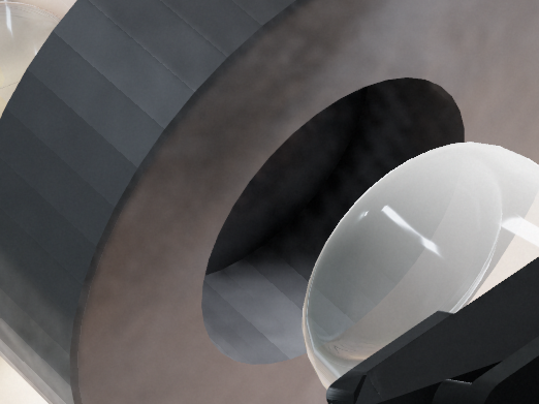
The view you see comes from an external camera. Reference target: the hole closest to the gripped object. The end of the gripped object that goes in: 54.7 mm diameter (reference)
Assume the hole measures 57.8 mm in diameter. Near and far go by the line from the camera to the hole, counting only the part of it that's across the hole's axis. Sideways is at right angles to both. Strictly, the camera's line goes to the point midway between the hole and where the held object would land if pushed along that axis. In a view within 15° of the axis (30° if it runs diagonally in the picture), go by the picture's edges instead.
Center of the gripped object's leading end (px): (407, 258)
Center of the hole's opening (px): (336, 224)
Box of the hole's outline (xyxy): [202, 78, 464, 364]
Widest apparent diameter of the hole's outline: 344 px
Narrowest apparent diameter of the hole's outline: 179 px
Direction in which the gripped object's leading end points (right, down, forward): [-0.62, -0.56, 0.54]
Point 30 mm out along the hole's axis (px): (455, 327)
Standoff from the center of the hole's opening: 15 mm
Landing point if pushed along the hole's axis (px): (349, 207)

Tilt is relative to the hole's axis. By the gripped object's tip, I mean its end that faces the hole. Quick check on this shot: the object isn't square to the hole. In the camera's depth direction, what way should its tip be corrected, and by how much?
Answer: Toward the camera, 4.6°
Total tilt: 4.6°
